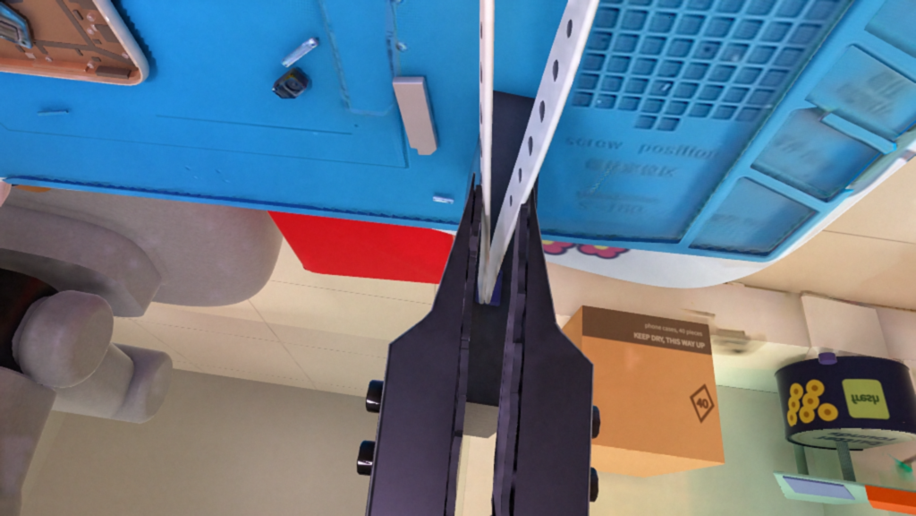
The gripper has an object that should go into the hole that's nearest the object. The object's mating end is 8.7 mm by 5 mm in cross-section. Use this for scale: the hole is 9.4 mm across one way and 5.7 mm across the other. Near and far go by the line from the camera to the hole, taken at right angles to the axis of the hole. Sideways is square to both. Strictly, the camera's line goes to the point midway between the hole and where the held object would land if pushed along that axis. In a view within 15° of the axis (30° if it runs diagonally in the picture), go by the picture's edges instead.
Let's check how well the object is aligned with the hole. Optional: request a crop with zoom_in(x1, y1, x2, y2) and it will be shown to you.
zoom_in(420, 210, 550, 340)
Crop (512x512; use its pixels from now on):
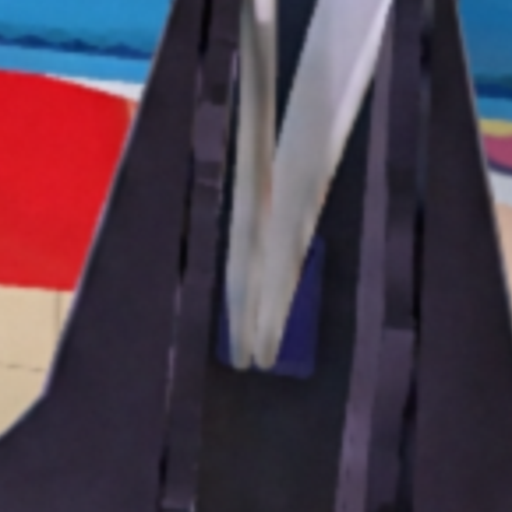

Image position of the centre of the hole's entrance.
(271, 297)

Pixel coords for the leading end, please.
(249, 319)

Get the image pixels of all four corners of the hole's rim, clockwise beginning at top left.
(238, 233), (315, 246), (305, 364), (225, 351)

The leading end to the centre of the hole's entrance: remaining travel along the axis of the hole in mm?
3.4 mm

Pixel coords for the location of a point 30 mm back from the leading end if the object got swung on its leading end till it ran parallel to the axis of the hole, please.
(348, 111)

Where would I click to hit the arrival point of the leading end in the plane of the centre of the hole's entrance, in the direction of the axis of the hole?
(240, 338)

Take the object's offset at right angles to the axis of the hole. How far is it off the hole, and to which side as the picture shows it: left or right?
0.7 mm to the left

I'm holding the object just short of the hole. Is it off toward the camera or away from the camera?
It's off toward the camera.

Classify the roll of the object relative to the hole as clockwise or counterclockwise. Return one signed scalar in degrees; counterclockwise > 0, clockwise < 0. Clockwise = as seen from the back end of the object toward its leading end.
9

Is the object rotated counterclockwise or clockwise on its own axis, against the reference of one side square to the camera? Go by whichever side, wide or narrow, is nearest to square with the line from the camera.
counterclockwise

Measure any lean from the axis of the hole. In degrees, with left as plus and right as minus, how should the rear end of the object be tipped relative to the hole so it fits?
-6°

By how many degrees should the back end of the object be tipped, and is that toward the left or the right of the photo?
6°, toward the right.
